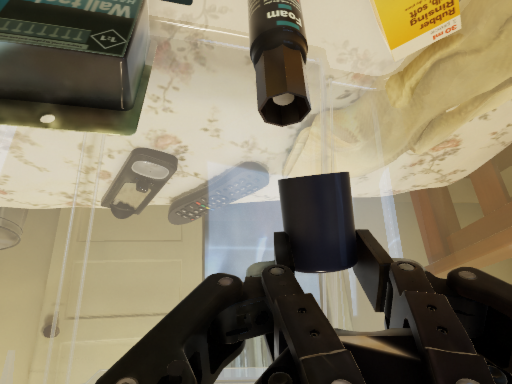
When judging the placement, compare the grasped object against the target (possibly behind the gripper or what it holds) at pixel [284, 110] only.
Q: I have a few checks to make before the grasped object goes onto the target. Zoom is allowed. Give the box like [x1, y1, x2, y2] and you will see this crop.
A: [160, 10, 470, 320]
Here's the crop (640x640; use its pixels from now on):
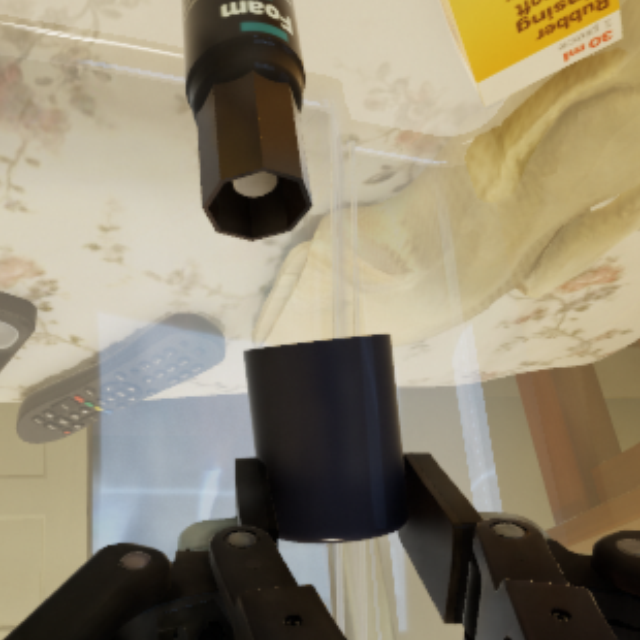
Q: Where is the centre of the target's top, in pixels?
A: [257, 206]
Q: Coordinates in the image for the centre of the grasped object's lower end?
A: [315, 342]
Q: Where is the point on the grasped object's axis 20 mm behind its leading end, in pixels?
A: [324, 426]
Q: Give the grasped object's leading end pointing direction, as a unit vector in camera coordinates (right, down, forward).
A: [-0.11, -0.99, -0.01]
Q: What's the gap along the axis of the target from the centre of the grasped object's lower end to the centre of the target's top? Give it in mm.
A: 40.5 mm
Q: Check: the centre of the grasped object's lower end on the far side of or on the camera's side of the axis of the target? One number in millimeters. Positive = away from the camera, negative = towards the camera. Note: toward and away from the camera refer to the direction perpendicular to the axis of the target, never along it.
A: 2.8
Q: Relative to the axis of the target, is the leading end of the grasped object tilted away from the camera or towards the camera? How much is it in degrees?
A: 27° towards
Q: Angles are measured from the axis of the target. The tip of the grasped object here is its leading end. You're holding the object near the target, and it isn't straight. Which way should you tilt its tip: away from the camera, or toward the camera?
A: away
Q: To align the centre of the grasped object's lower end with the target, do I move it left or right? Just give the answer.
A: left
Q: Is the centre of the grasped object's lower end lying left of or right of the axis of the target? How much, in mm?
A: 10.1 mm right
